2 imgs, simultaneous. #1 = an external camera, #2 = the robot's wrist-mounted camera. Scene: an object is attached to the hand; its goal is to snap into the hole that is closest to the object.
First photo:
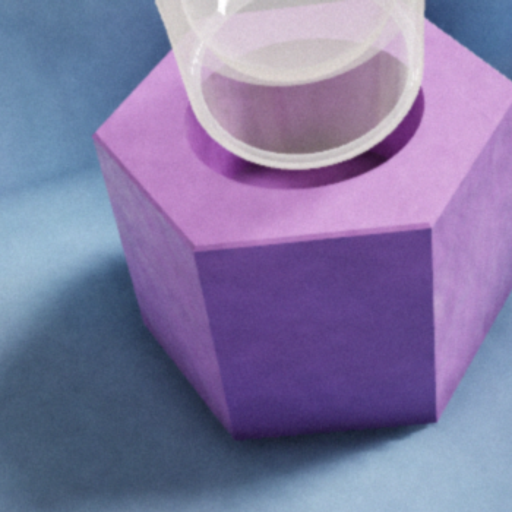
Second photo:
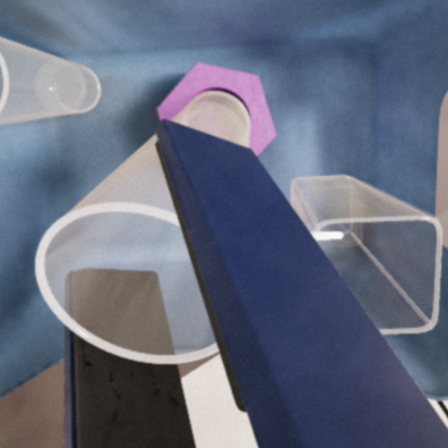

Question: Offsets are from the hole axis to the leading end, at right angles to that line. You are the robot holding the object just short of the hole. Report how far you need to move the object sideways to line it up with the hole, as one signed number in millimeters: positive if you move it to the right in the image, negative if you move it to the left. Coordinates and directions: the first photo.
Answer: -0.8 mm
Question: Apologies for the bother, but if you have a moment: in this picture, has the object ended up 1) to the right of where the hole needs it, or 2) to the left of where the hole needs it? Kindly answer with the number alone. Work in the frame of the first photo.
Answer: 1
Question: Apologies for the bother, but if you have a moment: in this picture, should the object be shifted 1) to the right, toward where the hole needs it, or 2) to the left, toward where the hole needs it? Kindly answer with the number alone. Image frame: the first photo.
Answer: 2
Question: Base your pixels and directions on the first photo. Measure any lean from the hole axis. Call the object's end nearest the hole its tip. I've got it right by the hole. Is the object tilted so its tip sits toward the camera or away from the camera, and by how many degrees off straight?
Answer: Tip away from the camera, 17°
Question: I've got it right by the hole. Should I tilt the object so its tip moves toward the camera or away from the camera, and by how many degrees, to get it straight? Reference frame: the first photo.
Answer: Tip toward the camera, 17°
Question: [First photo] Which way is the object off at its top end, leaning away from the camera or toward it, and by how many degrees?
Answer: Toward the camera, 17°
